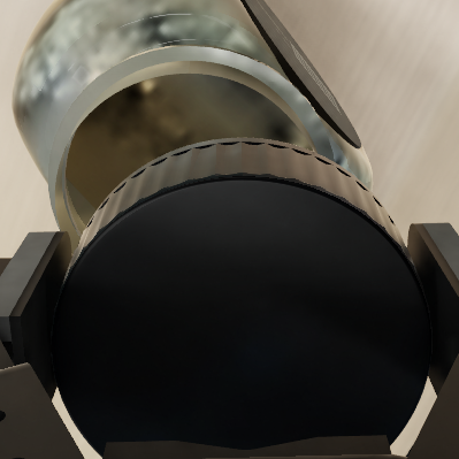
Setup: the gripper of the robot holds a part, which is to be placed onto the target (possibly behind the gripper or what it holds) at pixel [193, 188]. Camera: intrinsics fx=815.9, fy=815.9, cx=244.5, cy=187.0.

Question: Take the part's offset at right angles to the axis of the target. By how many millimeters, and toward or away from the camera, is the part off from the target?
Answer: 10.4 mm away from the camera.
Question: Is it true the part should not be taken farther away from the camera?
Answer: Yes
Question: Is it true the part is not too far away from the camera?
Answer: No
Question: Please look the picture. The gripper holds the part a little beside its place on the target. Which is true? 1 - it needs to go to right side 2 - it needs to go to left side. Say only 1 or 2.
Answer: 2
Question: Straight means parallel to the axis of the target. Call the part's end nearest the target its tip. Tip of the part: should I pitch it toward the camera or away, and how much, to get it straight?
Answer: Toward, 4°
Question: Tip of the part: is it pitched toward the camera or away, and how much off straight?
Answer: Away, 4°
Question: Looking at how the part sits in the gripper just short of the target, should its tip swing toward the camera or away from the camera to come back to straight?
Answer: Its tip should swing 4° toward the camera.
